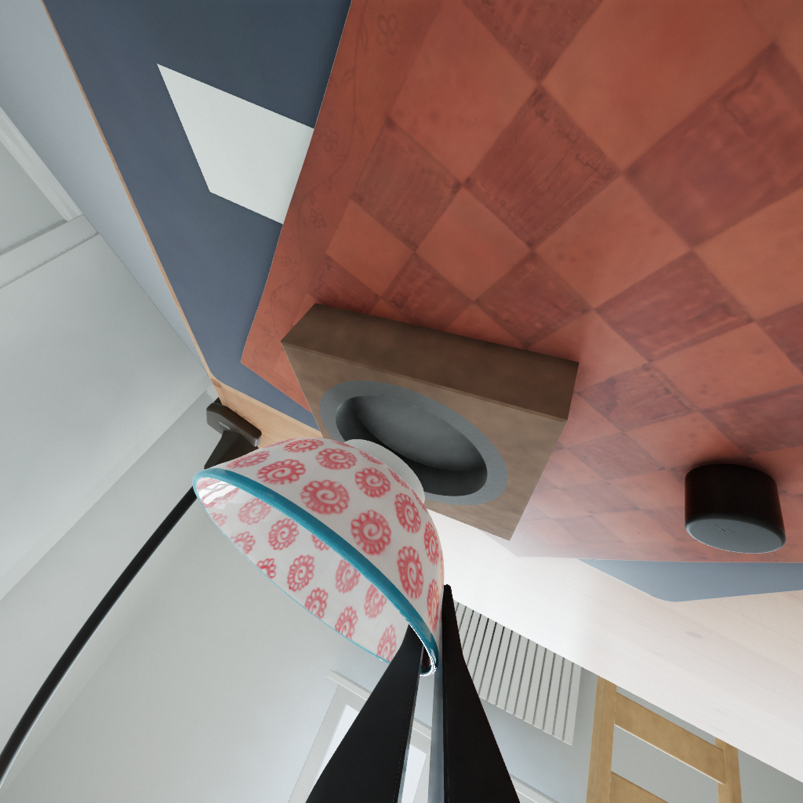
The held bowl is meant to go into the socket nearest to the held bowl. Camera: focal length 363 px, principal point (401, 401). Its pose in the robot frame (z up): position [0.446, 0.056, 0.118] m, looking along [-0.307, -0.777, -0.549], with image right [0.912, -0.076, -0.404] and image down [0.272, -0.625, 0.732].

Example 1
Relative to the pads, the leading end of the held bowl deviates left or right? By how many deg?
21.0 degrees right

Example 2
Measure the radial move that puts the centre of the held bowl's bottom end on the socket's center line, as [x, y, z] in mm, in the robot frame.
[7.1, 2.2, 0.0]

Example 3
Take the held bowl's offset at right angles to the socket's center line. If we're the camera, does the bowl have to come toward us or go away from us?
toward us

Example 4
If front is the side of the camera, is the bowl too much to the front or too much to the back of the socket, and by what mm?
Too much to the back, 4.2 mm.

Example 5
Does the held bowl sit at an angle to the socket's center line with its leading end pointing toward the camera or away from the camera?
Away

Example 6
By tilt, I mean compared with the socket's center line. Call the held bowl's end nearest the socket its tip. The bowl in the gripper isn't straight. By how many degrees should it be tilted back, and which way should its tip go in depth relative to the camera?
6.7°, tip toward the camera

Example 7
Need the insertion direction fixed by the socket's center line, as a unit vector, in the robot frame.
[0.00, 0.00, -1.00]

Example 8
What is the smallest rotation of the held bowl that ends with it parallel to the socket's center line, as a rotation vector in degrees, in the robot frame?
[9, 6, 0]

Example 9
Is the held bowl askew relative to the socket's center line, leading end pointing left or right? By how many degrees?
8.5 degrees right

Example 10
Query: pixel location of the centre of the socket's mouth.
(407, 451)

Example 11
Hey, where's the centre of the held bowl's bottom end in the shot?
(381, 475)

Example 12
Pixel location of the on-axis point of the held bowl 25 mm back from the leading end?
(352, 514)

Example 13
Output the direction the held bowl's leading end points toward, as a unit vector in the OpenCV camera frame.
[0.50, -0.59, 0.63]

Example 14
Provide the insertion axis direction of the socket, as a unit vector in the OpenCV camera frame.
[0.40, -0.73, 0.55]

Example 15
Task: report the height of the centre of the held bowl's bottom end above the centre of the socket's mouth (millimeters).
16.4

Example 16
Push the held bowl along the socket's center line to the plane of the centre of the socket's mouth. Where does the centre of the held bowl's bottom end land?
(395, 449)

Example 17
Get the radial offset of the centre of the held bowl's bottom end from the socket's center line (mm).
7.5
